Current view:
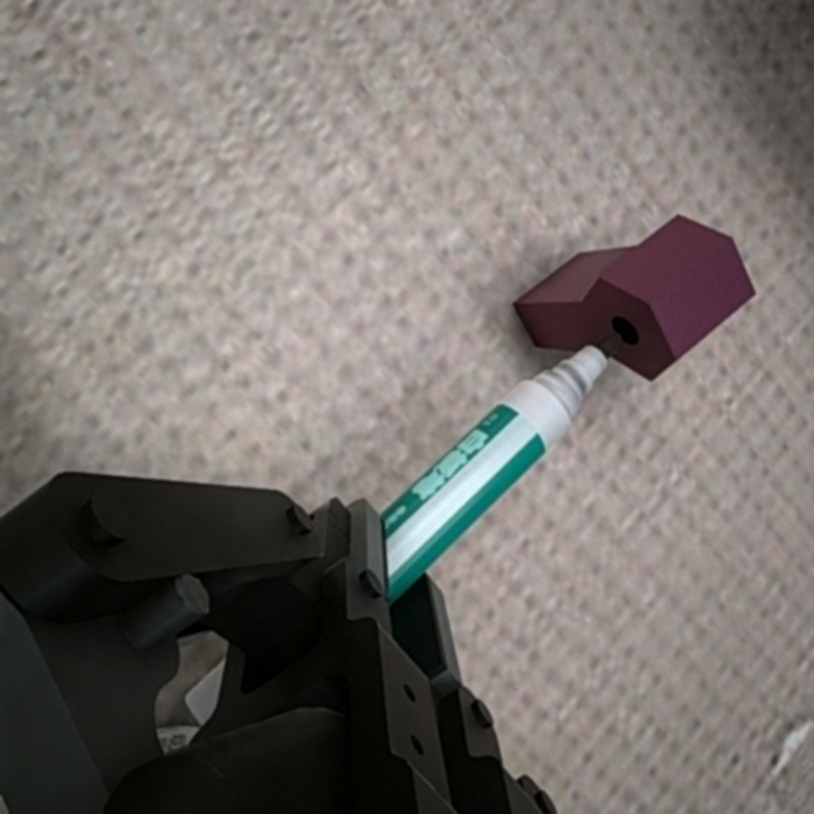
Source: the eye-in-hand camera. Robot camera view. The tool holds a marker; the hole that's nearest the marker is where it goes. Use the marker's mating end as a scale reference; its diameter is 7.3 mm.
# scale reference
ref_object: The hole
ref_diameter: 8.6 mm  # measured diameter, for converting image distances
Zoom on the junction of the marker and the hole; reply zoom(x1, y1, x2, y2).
zoom(530, 270, 690, 430)
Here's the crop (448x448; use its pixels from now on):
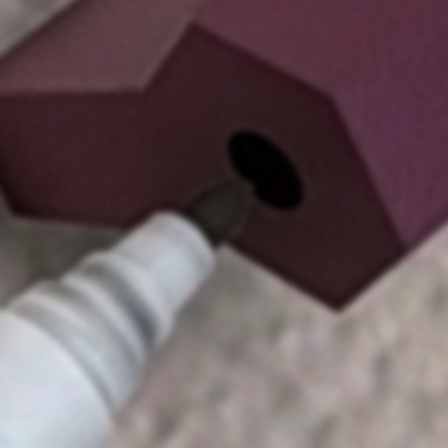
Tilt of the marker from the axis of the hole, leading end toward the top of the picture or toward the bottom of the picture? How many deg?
Up, 4 deg
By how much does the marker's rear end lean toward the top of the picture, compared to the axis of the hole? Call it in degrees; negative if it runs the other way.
-4
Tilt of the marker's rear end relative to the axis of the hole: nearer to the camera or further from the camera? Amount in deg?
0 deg
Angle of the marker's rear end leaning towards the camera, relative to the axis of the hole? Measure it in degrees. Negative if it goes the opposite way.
0
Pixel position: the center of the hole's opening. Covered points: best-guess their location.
(265, 170)
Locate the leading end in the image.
(245, 184)
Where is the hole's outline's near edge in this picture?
(285, 154)
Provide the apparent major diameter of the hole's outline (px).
97 px
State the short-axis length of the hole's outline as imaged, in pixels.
51 px
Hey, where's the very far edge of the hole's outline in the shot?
(245, 186)
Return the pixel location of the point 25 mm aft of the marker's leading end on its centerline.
(55, 366)
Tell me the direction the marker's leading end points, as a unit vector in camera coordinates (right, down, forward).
[0.72, -0.64, 0.27]
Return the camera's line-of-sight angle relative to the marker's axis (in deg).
60 deg
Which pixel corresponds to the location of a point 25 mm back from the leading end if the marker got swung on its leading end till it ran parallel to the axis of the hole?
(40, 349)
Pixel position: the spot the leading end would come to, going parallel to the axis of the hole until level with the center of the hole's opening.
(265, 167)
